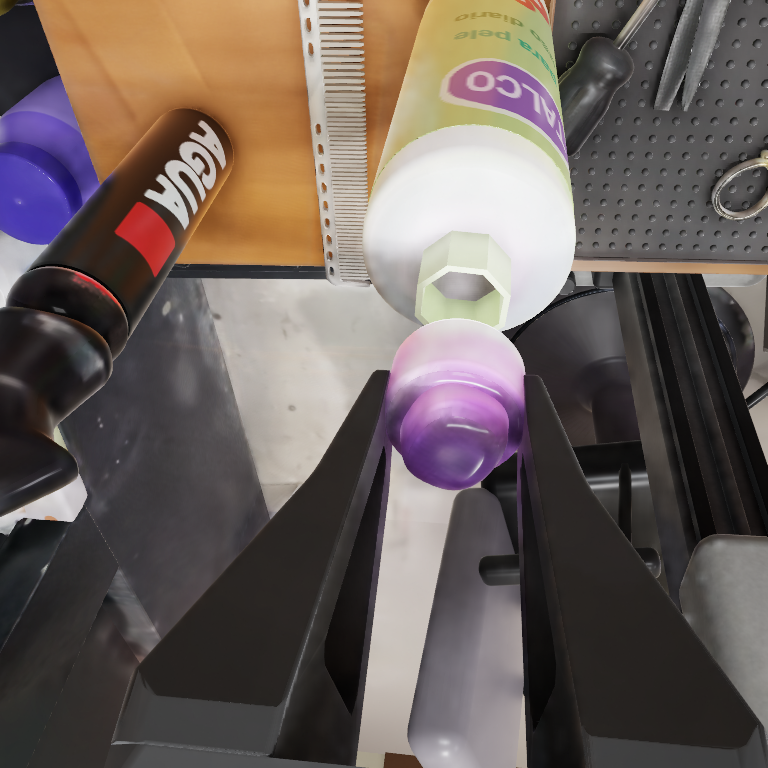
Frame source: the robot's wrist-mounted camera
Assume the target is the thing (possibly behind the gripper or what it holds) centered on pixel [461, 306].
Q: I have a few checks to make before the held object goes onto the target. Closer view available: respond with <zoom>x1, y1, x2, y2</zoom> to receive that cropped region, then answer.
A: <zoom>280, 190, 640, 550</zoom>
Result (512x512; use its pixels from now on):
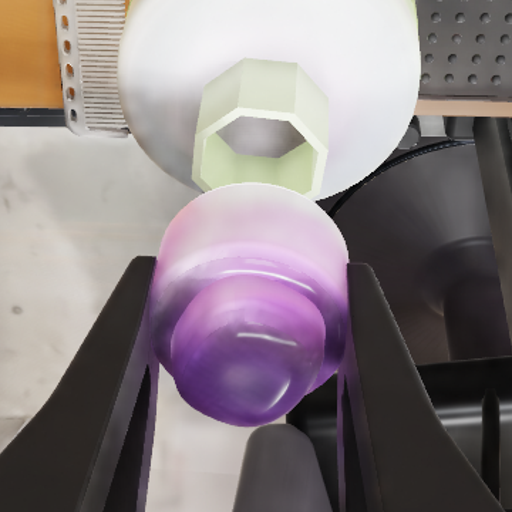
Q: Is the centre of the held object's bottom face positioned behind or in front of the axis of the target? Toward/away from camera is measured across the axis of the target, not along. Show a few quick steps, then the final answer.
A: Leading end at (253, 260), target at (258, 165)
Gap along the axis ≈ 19.6 mm
Pushed straight on, it lands at (259, 178)
Its miss has a component of 12.9 px away from the viewer
Scale that way ≈ 5.0 px/mm
Offset = 12.9 / 5.0 = 2.6 mm
So: Behind
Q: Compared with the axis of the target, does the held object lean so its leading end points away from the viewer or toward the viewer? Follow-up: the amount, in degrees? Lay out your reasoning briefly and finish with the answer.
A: Leading end at (253, 260)
20 mm back along its center line: (245, 347)
If it were straight, that would be at (244, 361)
The difference has a component of 13.1 px toward the viewer
At about 5.12 px/mm, that's 13.1 / 5.12 = 2.6 mm
Its rear end leans asin(2.6 / 20) = 7° that way, so its leading end points away from the viewer
So: Away, 7°
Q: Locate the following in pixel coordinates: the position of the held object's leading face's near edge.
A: (259, 179)
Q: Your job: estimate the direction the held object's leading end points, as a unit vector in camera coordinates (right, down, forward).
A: [0.14, -0.58, 0.80]
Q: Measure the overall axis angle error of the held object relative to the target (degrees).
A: 7°
